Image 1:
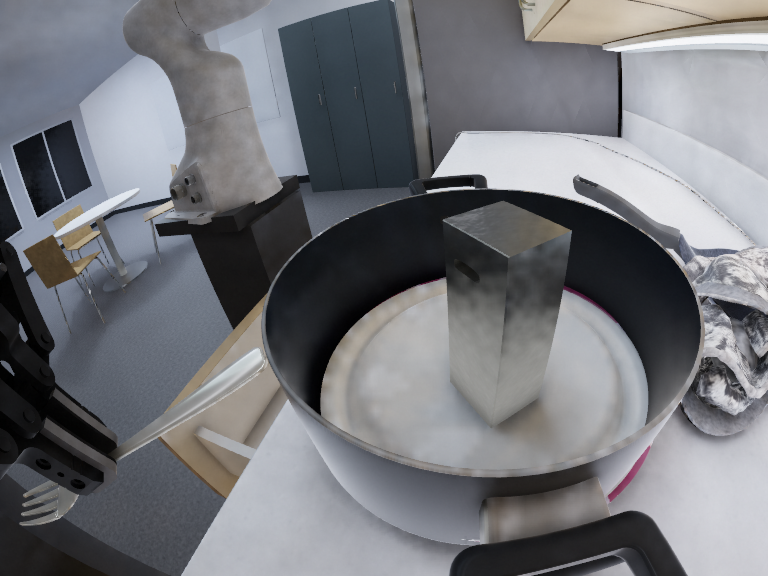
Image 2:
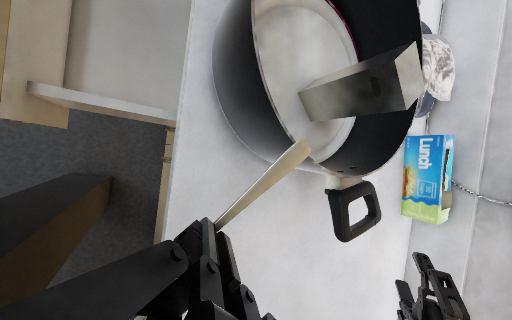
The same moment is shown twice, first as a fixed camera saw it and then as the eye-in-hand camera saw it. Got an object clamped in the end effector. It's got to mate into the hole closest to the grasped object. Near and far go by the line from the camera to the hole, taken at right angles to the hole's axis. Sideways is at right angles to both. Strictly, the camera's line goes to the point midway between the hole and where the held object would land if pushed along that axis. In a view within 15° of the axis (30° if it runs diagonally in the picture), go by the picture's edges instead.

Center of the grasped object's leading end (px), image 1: (263, 354)
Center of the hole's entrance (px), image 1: (466, 270)
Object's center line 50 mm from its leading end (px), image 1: (166, 421)
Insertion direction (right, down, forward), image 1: [0.89, -0.35, 0.28]
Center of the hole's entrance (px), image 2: (375, 86)
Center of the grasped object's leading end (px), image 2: (307, 144)
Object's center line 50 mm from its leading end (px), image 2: (254, 193)
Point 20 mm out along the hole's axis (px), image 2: (363, 98)
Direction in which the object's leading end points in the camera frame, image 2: [0.74, -0.65, 0.13]
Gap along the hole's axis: 88 mm
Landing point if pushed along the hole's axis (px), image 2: (371, 85)
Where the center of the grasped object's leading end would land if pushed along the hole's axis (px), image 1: (463, 274)
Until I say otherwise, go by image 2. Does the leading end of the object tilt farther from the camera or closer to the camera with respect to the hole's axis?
Closer
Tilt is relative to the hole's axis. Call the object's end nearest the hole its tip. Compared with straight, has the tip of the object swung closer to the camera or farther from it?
closer
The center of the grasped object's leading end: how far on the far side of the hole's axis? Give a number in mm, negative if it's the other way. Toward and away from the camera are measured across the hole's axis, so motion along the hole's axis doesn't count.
2
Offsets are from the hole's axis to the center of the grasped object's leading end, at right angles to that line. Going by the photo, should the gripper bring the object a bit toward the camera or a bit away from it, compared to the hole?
A bit toward the camera, 2 mm.
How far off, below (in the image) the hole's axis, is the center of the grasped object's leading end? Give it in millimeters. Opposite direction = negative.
-3
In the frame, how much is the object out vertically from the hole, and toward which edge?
3 mm, toward the top edge
